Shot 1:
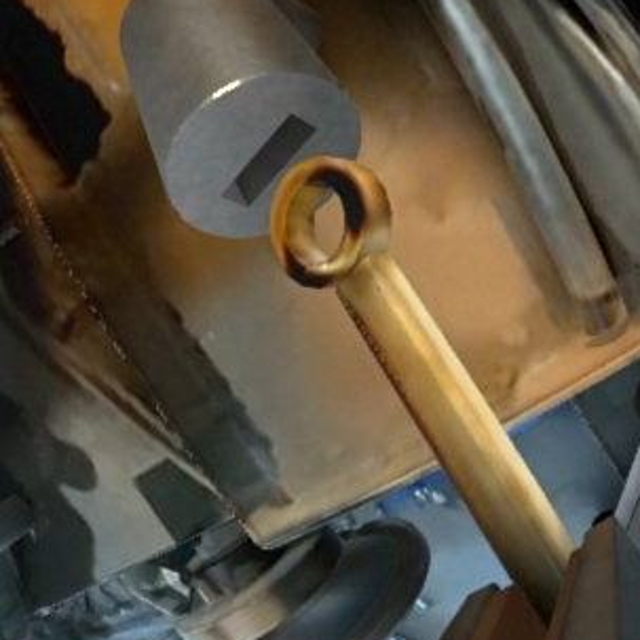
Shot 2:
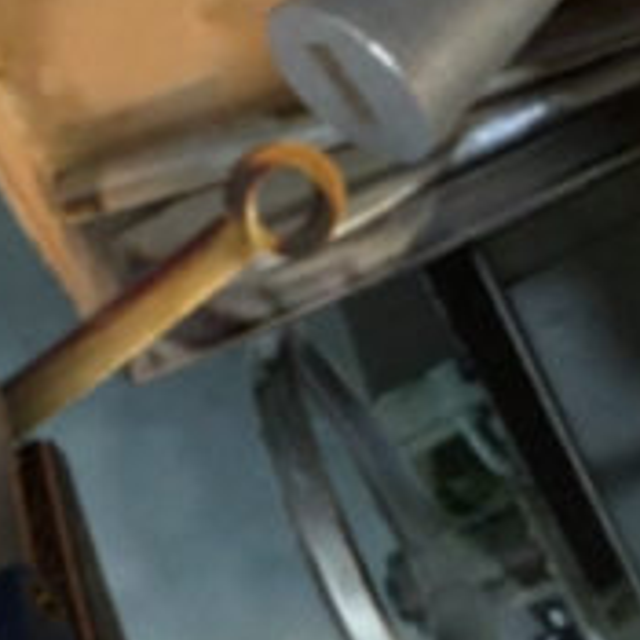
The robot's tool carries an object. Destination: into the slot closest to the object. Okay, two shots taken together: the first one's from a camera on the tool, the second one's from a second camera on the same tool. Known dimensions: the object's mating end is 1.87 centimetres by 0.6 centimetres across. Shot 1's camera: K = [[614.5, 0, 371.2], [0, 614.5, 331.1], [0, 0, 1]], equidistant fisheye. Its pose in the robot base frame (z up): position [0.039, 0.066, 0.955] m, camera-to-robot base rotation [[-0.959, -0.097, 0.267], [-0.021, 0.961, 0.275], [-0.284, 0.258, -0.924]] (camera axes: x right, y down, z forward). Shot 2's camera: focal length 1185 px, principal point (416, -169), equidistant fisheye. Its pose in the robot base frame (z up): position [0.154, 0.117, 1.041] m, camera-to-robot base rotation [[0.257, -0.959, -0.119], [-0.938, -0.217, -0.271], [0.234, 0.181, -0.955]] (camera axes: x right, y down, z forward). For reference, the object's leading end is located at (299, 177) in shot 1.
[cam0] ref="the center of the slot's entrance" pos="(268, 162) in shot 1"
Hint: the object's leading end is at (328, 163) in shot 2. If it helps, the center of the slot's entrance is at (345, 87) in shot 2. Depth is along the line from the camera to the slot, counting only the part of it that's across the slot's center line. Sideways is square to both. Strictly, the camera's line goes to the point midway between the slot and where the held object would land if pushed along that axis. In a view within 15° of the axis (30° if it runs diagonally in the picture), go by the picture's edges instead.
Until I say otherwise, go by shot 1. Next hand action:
Tilt the object's tail end 2 degrees left and 11 degrees to the near side, pivoting on its leading end. Roll it 12 degrees clockwise, as seen from its tail end. Shift the object 3.1 mm left and 5.8 mm to the far side. Then slide it straight in.
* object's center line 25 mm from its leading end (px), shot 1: (383, 309)
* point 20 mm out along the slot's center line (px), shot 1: (311, 240)
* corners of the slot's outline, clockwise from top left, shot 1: (291, 113), (318, 129), (248, 208), (219, 196)
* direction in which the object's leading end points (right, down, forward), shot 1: [-0.50, -0.81, 0.31]
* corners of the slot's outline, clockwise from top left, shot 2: (303, 43), (326, 44), (387, 130), (363, 128)
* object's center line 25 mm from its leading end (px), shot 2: (210, 259)
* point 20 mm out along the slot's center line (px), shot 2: (268, 168)
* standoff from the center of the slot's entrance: 12.7 mm
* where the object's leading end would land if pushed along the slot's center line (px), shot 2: (375, 111)
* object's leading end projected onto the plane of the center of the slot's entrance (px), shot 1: (271, 131)
